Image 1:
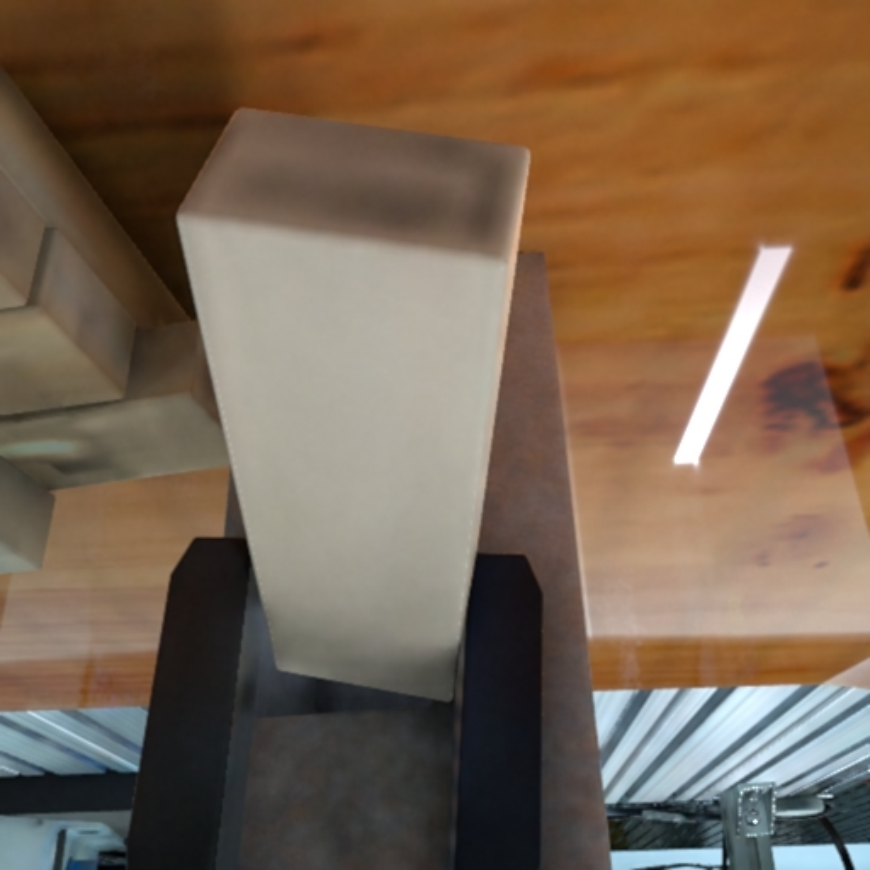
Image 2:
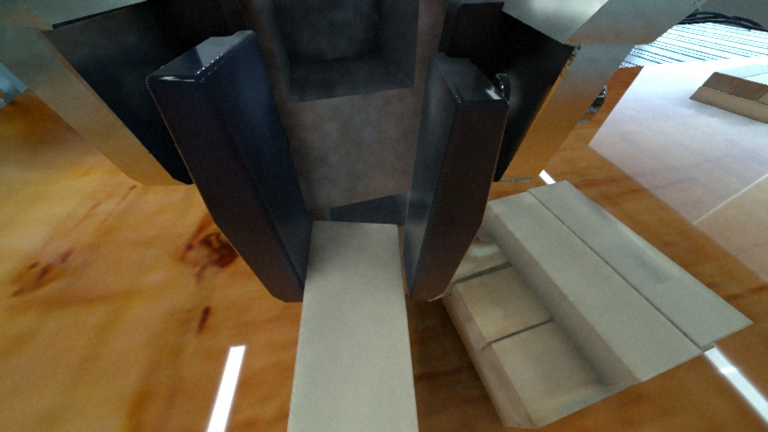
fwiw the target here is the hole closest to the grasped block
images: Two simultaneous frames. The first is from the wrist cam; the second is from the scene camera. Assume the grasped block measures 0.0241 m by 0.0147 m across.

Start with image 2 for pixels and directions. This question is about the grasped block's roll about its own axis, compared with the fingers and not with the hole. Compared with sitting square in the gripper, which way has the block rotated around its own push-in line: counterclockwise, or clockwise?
It has rotated clockwise, by 10 degrees.

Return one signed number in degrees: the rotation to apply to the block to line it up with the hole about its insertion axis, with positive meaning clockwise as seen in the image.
-11

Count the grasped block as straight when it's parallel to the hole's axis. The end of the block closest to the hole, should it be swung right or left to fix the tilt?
It should be swung left.

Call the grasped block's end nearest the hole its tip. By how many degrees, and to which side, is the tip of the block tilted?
13° to the right

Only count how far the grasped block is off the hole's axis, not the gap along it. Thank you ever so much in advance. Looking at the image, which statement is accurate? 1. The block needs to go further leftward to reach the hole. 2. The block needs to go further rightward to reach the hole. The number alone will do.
2

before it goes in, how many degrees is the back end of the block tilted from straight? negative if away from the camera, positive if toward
-9°

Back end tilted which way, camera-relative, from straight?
Away from the camera.

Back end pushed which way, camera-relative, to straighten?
Toward the camera.
